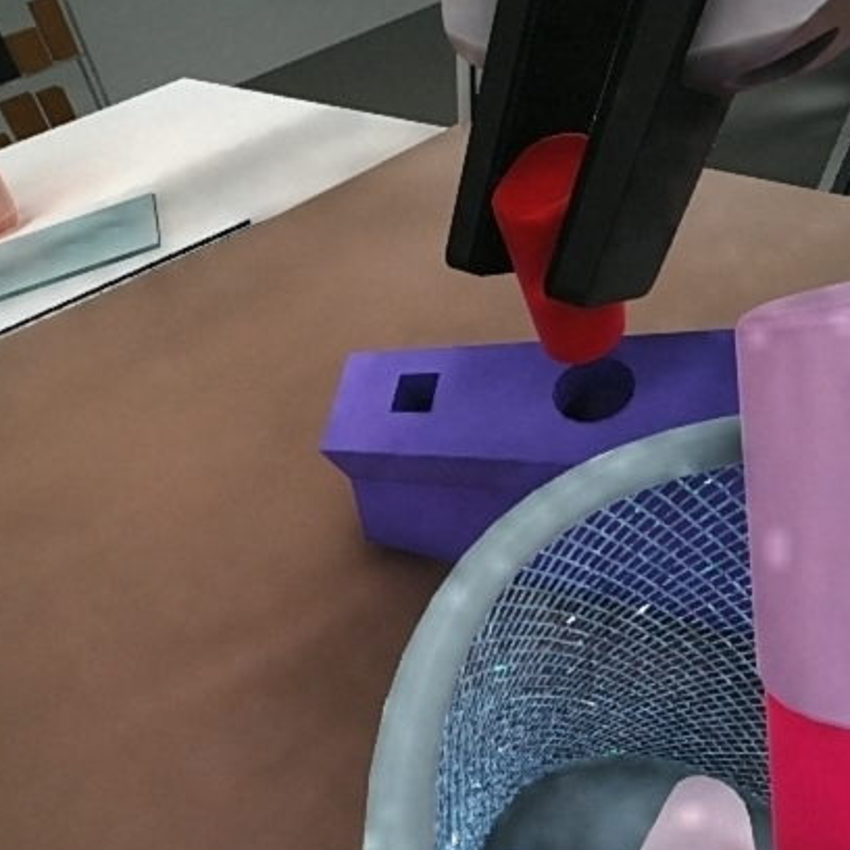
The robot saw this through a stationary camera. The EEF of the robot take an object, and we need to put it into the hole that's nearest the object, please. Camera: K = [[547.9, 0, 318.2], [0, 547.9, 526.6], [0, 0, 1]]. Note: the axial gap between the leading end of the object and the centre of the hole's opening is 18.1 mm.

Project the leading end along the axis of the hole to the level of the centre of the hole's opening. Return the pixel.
(591, 383)
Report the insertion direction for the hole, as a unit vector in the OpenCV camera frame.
[0.49, 0.33, 0.81]
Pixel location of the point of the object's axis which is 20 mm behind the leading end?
(566, 267)
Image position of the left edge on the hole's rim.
(552, 399)
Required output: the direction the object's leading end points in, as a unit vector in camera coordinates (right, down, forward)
[0.52, 0.28, 0.81]
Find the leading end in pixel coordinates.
(582, 333)
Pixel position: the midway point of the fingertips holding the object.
(544, 276)
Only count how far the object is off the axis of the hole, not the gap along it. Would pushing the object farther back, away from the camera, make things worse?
Yes
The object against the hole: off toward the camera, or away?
away
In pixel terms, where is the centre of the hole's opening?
(592, 389)
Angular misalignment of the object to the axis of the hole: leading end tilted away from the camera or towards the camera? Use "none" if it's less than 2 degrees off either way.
Away
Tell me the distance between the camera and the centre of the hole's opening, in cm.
14.0 cm
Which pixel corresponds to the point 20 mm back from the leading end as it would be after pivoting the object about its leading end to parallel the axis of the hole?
(570, 261)
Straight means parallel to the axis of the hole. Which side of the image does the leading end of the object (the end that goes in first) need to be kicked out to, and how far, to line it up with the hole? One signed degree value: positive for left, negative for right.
2°
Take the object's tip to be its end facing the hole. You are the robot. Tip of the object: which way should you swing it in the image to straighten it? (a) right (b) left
b
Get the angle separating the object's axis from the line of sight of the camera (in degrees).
34 degrees
